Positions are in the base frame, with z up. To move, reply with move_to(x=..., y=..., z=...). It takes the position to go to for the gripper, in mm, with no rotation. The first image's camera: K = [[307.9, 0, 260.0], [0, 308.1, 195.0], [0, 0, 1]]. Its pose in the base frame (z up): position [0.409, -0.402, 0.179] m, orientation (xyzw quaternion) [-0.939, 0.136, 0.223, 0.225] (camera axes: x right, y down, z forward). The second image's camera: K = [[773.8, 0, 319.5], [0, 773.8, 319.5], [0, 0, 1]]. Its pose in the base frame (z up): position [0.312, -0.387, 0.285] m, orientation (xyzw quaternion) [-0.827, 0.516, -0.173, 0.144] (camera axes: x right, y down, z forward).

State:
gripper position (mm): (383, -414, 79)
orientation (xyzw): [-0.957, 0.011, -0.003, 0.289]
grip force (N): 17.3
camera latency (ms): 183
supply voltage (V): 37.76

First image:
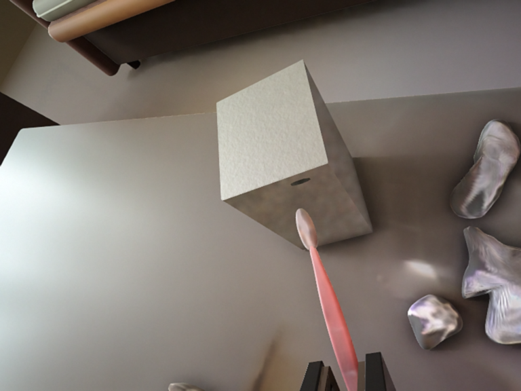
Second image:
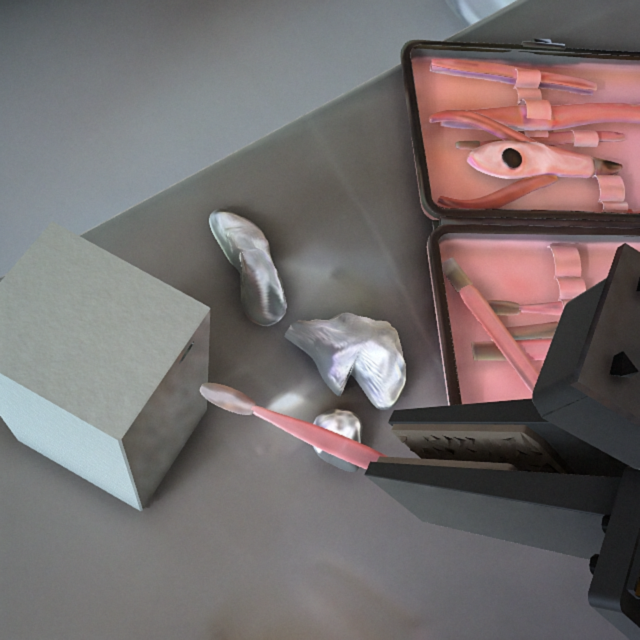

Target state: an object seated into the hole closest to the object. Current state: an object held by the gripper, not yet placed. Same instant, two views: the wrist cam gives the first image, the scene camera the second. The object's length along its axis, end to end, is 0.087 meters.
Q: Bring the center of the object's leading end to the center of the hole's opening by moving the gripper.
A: move_to(x=388, y=-407, z=86)

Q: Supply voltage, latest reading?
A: 37.76 V
